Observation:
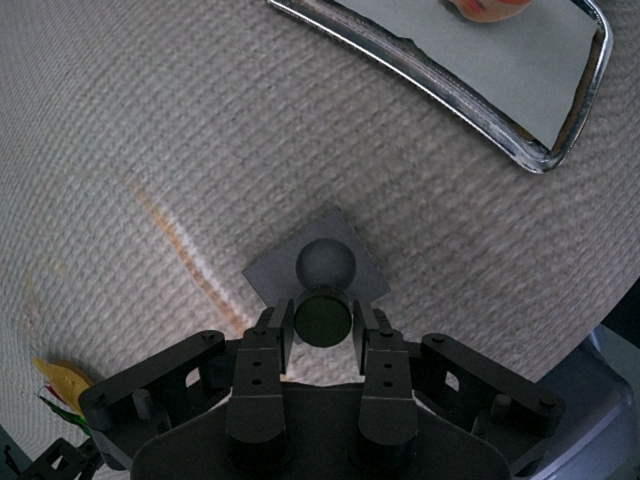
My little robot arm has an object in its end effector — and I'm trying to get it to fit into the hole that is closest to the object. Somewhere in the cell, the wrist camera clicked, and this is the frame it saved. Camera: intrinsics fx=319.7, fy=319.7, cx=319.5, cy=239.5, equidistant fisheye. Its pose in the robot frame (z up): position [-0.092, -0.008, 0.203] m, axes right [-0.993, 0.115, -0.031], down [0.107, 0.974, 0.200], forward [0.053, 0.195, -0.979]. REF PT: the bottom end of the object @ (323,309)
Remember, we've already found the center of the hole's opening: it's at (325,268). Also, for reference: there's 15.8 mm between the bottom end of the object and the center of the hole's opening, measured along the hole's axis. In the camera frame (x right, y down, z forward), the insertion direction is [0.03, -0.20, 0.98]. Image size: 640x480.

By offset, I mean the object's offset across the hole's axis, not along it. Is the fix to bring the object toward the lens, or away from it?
Toward the lens, 19.6 mm.
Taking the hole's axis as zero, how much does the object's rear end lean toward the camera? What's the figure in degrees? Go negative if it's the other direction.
0
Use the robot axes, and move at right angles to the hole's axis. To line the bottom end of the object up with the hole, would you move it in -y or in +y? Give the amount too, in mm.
-y, 19.3 mm
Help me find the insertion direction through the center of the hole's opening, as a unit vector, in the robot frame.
[0.00, 0.00, -1.00]
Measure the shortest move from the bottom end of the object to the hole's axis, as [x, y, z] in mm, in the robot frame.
[-3.4, -19.3, 0.0]
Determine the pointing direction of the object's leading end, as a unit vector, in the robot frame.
[0.01, 0.00, -1.00]
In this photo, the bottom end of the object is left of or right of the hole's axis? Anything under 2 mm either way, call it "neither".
neither
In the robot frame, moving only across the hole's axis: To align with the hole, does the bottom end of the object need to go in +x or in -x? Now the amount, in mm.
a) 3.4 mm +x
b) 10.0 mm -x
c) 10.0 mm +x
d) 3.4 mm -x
d
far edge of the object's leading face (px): (322,334)
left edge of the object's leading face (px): (294,308)
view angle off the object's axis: 24°
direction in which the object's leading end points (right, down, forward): [0.02, -0.20, 0.98]
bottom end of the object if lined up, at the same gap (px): (325,276)
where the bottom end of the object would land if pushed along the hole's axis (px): (323,298)
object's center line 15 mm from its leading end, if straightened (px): (322,321)
